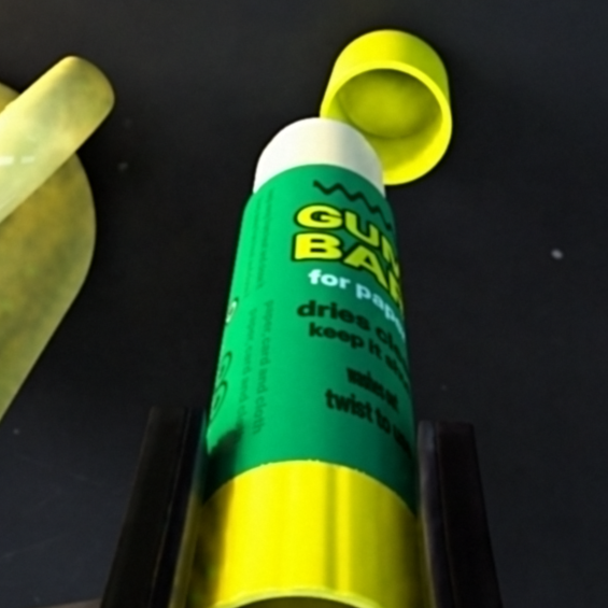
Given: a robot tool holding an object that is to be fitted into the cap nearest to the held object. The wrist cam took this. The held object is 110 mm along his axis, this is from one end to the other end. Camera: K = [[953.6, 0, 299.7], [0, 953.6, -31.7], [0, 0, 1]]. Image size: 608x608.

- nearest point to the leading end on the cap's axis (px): (381, 155)
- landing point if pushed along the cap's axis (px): (328, 135)

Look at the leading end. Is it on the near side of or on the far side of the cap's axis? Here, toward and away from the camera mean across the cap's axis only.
far side

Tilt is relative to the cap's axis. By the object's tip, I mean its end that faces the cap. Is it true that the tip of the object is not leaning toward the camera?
No

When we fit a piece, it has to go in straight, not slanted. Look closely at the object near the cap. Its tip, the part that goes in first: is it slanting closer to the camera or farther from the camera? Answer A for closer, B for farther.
A
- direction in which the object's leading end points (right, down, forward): [0.04, -0.32, 0.95]
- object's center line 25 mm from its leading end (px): (318, 234)
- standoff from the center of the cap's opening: 18.4 mm
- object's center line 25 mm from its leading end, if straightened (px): (306, 220)
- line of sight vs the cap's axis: 21.4°
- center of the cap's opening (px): (384, 123)

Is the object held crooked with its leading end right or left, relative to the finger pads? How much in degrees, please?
0.1° left
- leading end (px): (320, 167)
